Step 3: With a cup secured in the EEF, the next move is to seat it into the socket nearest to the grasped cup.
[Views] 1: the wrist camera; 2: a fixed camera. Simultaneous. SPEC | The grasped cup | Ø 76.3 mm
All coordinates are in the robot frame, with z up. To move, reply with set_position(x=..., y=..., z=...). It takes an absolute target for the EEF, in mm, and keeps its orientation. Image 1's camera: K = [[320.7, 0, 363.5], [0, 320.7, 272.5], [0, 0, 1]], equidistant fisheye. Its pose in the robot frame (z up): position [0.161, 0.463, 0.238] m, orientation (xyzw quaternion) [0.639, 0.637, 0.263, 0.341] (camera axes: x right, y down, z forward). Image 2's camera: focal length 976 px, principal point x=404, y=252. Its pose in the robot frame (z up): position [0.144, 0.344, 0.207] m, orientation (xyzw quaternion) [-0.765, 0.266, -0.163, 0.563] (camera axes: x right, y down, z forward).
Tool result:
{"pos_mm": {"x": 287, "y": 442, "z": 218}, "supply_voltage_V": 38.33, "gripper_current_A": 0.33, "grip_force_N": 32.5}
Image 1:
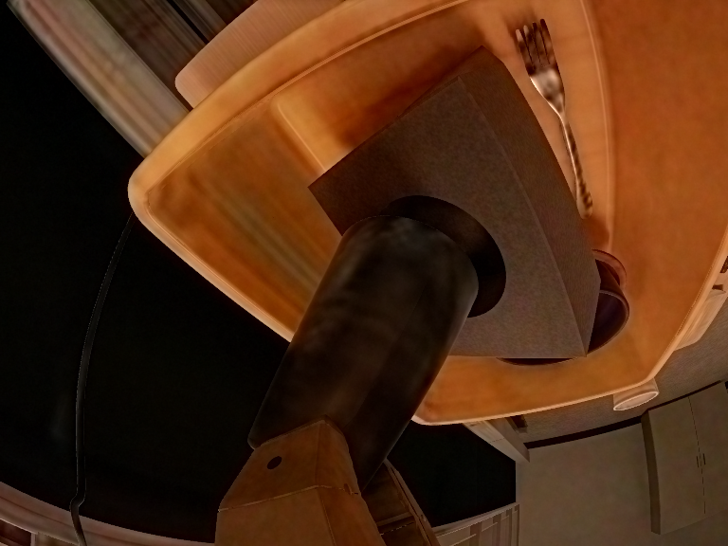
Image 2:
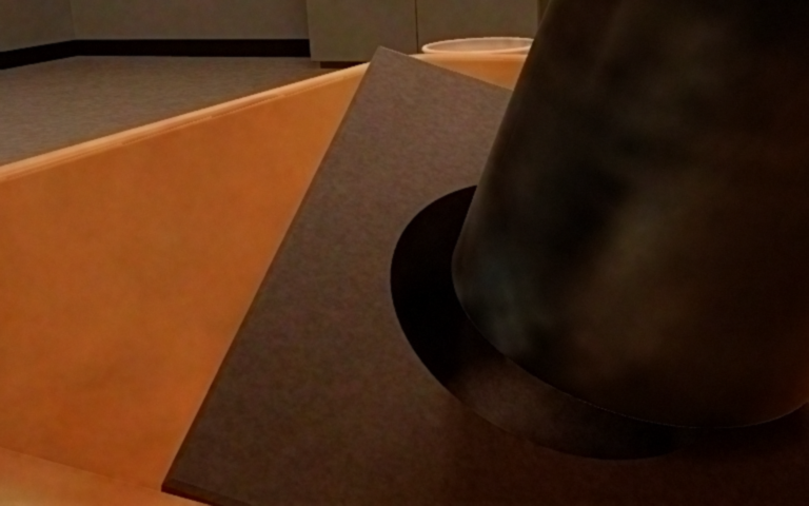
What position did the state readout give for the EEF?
{"x": 287, "y": 442, "z": 218}

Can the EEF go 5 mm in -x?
set_position(x=282, y=442, z=218)

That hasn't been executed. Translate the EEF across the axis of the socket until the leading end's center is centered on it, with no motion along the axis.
set_position(x=281, y=451, z=223)
